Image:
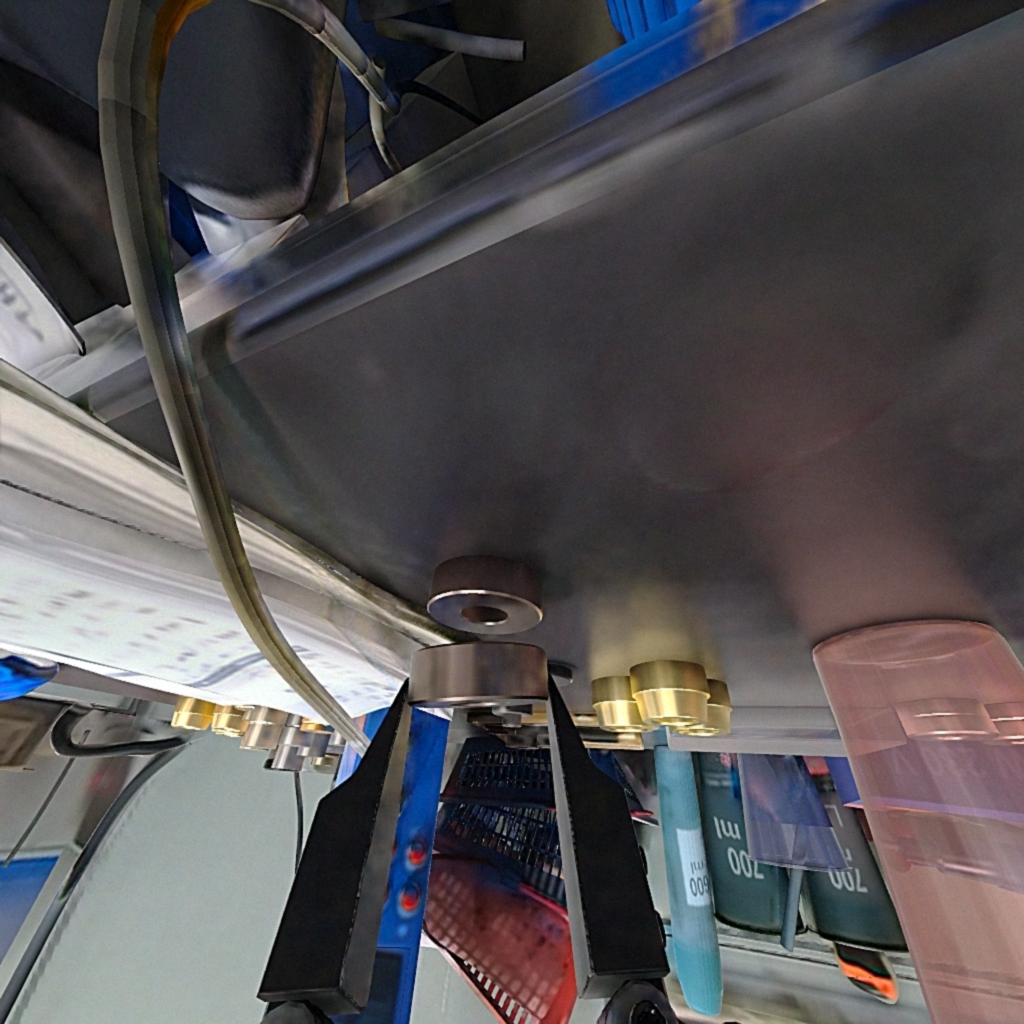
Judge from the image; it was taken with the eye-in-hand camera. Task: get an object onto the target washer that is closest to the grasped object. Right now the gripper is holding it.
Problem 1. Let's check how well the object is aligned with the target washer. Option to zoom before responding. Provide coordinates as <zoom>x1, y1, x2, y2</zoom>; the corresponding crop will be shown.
<zoom>380, 550, 610, 780</zoom>
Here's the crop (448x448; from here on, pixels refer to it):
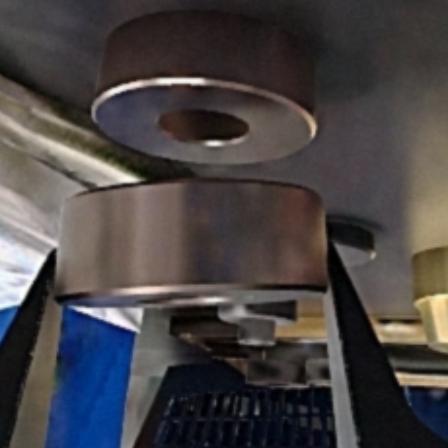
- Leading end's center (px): (193, 202)
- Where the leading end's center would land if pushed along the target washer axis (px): (204, 104)
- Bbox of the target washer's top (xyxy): [89, 82, 315, 165]
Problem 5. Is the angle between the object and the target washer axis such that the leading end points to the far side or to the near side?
Near side
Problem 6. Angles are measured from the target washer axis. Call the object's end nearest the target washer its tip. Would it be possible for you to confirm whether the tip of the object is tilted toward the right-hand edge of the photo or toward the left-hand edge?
It is tilted toward the left-hand edge.
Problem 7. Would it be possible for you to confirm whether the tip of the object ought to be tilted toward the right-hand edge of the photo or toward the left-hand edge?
It ought to be tilted toward the right-hand edge.
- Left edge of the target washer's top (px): (89, 118)
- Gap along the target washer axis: 16 mm
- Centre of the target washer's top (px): (203, 128)
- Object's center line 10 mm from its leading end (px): (193, 273)
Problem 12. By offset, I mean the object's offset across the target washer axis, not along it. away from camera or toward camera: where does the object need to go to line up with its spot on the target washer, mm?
away from camera, 11 mm
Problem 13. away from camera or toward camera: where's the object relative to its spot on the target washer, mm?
toward camera, 11 mm
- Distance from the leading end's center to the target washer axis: 11 mm
